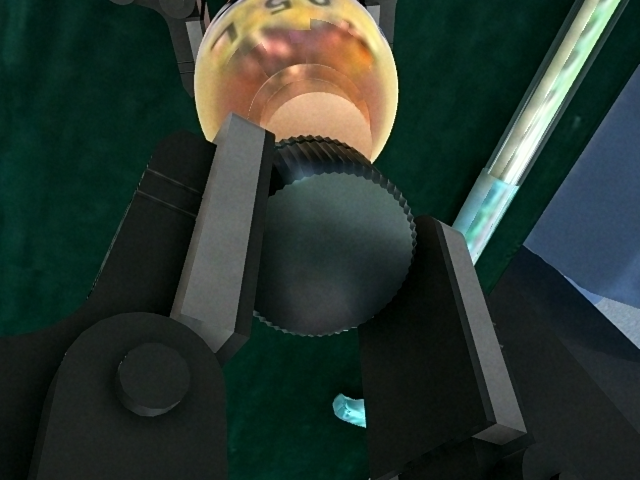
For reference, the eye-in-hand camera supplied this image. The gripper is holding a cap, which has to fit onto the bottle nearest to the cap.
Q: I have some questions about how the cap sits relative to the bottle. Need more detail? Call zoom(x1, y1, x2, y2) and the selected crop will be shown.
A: zoom(130, 40, 440, 350)
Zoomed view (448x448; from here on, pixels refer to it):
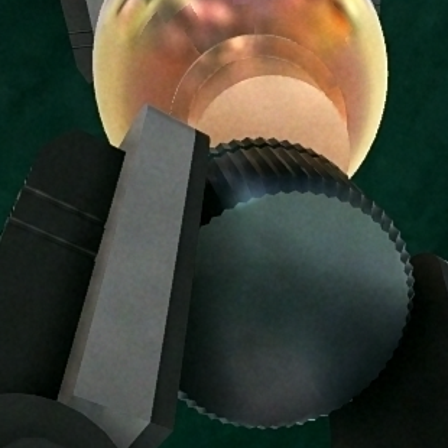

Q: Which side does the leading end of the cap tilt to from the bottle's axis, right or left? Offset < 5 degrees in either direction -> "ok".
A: left

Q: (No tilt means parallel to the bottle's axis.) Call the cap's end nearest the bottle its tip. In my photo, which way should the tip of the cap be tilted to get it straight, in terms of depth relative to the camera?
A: Toward the camera

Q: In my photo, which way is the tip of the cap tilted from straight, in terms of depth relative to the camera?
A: Away from the camera

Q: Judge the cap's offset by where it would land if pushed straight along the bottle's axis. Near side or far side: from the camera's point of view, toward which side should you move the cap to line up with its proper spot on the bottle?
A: Near side

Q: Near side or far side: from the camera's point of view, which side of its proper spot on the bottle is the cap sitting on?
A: Far side
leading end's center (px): [254, 258]
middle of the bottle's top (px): [271, 158]
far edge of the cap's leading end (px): [287, 356]
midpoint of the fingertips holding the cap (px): [277, 288]
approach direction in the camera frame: [-0.13, -0.47, 0.87]
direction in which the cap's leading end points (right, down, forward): [-0.22, -0.40, 0.89]
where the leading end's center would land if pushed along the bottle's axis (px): [238, 186]
